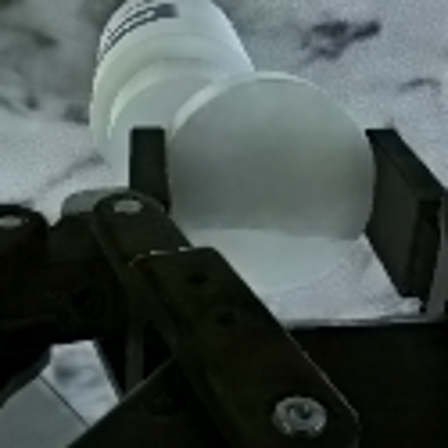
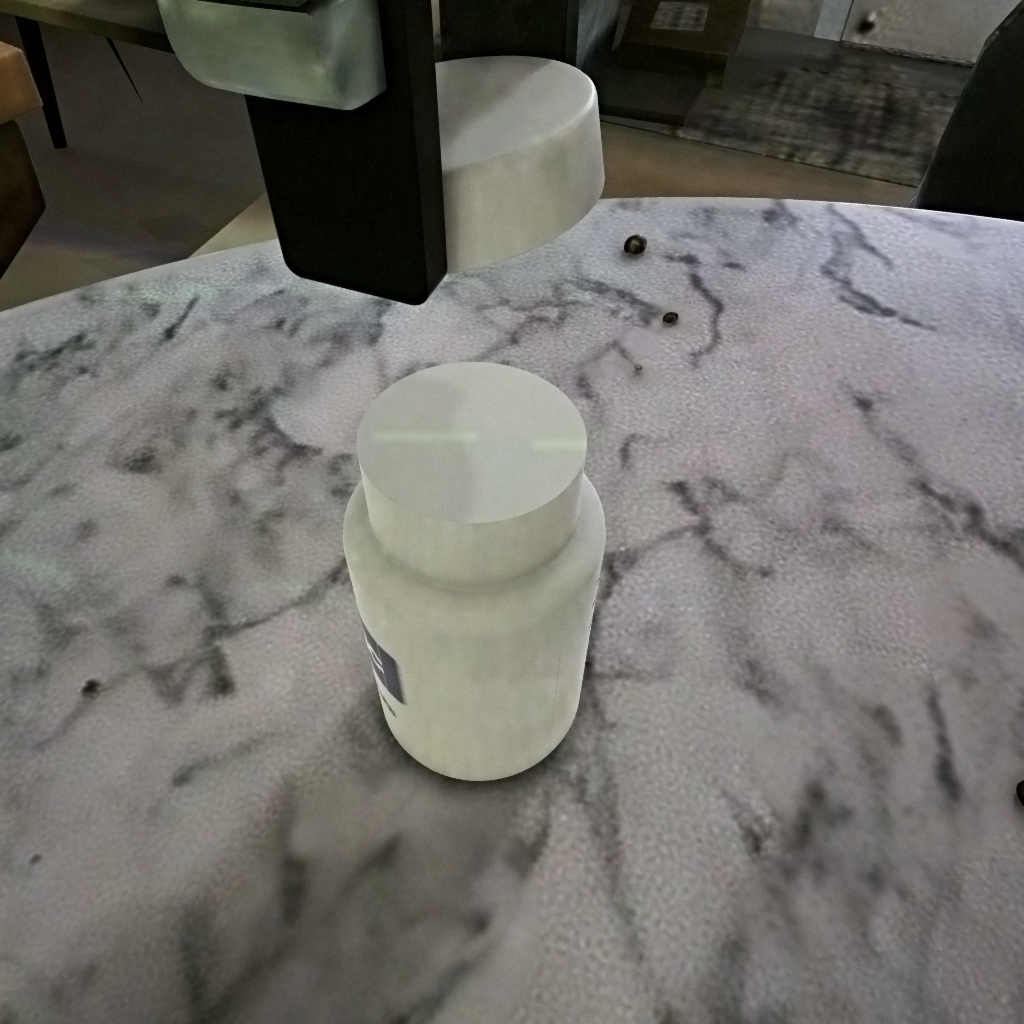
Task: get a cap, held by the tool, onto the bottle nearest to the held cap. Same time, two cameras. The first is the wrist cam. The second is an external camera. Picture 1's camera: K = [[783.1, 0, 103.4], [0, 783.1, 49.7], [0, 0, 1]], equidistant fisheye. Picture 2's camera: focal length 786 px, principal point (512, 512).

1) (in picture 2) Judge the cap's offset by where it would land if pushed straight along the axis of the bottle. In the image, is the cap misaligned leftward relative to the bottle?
Yes

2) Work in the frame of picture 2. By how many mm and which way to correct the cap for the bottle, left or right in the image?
2 mm right

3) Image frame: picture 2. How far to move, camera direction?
16 mm toward the camera.

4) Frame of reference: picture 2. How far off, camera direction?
16 mm too far from the camera.

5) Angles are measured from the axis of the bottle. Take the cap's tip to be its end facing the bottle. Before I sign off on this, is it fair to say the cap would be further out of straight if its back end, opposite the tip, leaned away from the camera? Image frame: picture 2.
Yes

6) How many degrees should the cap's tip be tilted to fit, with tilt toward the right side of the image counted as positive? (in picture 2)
-9°
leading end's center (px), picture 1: (259, 175)
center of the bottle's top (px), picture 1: (184, 149)
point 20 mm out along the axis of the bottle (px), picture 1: (190, 181)
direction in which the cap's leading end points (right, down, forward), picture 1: [0.03, -0.09, 1.00]
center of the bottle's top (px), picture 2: (472, 434)
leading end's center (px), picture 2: (454, 201)
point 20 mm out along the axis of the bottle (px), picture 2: (470, 341)
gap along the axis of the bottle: 35 mm
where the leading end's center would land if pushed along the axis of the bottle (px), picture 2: (461, 375)
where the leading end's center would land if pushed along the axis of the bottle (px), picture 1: (238, 120)
